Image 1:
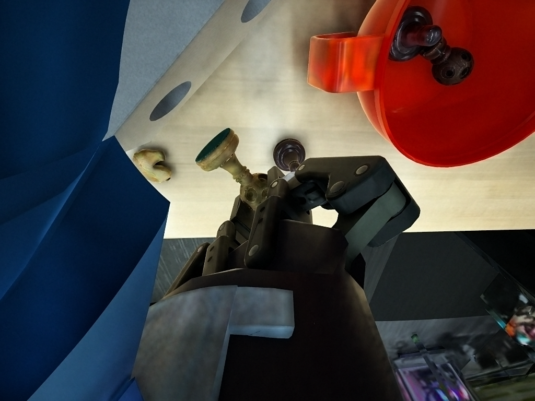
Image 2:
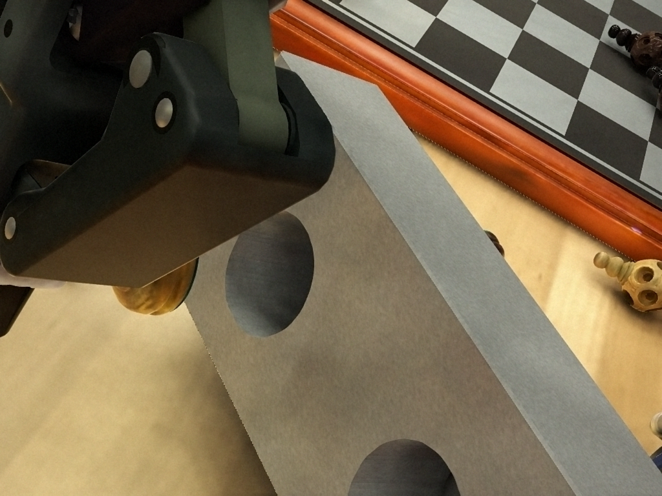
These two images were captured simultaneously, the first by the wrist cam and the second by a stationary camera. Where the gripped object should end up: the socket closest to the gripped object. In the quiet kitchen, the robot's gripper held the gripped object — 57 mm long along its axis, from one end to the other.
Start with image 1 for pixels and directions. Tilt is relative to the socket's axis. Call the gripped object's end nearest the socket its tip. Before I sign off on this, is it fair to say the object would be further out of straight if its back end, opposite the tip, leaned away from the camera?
Yes
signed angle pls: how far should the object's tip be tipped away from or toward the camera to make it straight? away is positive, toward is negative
+11°
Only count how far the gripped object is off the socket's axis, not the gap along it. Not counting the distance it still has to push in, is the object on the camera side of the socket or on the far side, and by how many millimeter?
On the camera side, 2.9 mm.
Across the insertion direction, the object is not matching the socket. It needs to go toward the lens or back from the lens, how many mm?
Back from the lens, 2.9 mm.
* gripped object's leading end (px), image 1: (211, 144)
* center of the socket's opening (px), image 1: (171, 101)
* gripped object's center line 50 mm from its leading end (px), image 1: (262, 196)
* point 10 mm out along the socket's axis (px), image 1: (183, 114)
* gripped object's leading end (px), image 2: (170, 250)
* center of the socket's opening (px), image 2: (267, 274)
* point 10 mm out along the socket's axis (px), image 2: (238, 268)
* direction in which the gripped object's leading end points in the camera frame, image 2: [0.82, 0.06, 0.57]
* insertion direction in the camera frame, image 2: [0.71, 0.15, 0.69]
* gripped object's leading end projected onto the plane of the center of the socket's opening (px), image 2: (274, 269)
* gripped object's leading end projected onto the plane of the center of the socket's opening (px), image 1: (170, 100)
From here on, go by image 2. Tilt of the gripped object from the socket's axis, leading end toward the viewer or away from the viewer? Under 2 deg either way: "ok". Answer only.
toward
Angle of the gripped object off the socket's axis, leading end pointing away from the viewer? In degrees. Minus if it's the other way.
-9
